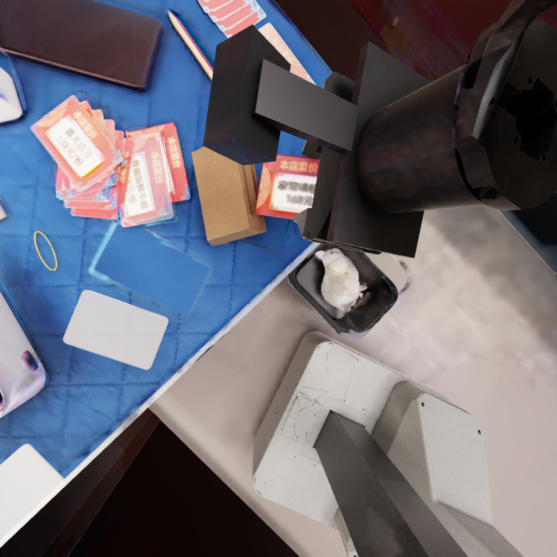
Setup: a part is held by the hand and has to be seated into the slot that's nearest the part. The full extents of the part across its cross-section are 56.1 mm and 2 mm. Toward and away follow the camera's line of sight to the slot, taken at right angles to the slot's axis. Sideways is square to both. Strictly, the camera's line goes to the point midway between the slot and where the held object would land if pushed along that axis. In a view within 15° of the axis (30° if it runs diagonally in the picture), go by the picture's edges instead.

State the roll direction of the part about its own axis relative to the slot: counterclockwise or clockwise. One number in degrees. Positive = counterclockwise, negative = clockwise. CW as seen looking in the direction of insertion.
0
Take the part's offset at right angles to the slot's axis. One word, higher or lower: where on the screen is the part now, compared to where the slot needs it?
lower
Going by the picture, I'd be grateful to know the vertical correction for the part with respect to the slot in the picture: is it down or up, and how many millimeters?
Up, 3.7 mm
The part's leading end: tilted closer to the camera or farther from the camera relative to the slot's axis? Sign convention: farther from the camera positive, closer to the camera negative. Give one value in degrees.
-6
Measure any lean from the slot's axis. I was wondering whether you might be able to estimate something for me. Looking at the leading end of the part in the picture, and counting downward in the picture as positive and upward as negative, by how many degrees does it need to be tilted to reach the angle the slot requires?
+24°
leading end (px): (259, 183)
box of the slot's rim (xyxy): [239, 152, 253, 215]
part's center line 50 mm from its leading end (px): (312, 190)
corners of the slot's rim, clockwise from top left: (239, 152), (242, 154), (253, 215), (250, 214)
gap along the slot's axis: 11.8 mm
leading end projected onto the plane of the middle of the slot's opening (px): (249, 187)
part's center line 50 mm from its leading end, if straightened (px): (309, 165)
